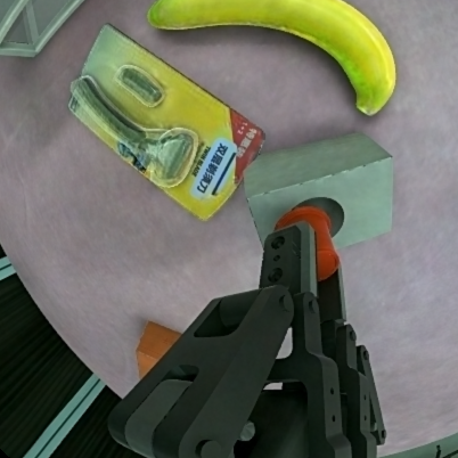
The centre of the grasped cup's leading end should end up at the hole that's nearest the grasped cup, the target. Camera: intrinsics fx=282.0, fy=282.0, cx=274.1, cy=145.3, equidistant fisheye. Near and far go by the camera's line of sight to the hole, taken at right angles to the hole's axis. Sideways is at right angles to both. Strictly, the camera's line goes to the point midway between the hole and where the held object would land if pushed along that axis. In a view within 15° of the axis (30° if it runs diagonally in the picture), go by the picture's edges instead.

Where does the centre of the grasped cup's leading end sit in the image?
(302,229)
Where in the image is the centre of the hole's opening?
(314,223)
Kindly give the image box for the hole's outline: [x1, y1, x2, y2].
[283, 197, 344, 246]
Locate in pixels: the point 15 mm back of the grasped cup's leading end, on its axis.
(309,248)
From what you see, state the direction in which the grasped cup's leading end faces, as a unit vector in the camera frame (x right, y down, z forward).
[-0.17, -0.38, 0.91]
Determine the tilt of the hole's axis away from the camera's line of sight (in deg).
42
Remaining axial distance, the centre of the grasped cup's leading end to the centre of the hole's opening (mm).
3.4 mm
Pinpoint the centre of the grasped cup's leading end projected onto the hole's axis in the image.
(316,227)
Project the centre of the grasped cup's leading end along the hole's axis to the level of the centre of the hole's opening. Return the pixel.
(300,225)
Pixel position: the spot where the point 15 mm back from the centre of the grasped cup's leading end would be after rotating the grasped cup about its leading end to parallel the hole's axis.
(308,248)
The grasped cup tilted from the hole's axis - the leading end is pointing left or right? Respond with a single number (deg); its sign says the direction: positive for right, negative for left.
-2
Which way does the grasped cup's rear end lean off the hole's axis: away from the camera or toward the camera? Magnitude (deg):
0°
